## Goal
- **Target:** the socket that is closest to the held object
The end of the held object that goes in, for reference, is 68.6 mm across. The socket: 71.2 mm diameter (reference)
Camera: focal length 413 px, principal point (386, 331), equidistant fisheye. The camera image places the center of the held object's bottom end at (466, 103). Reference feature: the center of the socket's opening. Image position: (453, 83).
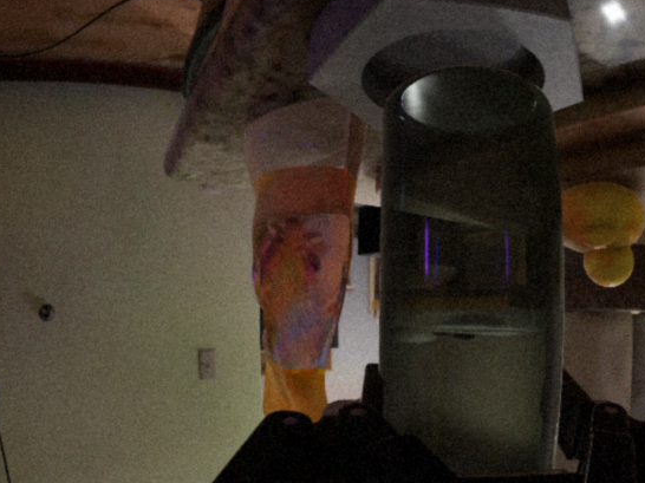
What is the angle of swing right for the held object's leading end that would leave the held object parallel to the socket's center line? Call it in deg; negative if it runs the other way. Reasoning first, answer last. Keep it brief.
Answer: Leading end at (466, 103)
50 mm back along its center line: (471, 218)
If it were straight, that would be at (472, 219)
The difference has a component of 1.5 px left
At about 2.62 px/mm, that's 1.5 / 2.62 = 0.6 mm
Its back end leans asin(0.6 / 50) = 1° that way, so its leading end points right
Answer: -1

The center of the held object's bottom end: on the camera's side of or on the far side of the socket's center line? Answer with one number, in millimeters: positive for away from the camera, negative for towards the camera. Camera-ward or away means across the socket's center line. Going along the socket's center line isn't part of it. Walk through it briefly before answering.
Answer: Leading end at (466, 103), socket at (453, 83)
Gap along the axis ≈ 3.7 mm
Pushed straight in, it lands at (466, 96)
Its miss has a component of 12.6 px away from the camera
Scale that way ≈ 1.21 px/mm
Offset = 12.6 / 1.21 = 10.4 mm
Answer: 10.4

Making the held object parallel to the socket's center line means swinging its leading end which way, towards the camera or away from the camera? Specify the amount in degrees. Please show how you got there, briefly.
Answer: Leading end at (466, 103)
50 mm back along its center line: (471, 218)
If it were straight, that would be at (472, 219)
The difference has a component of 0.3 px towards the camera
At about 0.58 px/mm, that's 0.3 / 0.58 = 0.5 mm
Its back end leans asin(0.5 / 50) = 1° that way, so its leading end points away from the camera
Answer: towards, 1 degree
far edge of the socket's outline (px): (457, 122)
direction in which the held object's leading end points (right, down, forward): [0.01, -1.00, -0.04]
